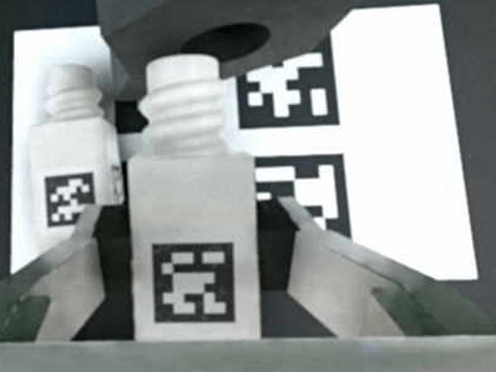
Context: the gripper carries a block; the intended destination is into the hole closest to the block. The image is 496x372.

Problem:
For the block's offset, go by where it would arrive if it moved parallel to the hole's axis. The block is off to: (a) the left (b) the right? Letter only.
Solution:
a

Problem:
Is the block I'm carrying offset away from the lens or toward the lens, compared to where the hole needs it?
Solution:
It's offset toward the lens.

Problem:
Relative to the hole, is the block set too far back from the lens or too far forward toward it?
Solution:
Too far forward toward the lens, 3.7 mm.

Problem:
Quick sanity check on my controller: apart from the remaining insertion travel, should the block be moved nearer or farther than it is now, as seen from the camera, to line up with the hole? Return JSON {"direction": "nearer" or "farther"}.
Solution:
{"direction": "farther"}

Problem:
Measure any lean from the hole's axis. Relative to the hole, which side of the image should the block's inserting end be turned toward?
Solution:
Left

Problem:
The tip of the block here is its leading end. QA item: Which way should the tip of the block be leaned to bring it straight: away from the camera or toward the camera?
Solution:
The tip should be leaned 7° away from the camera.
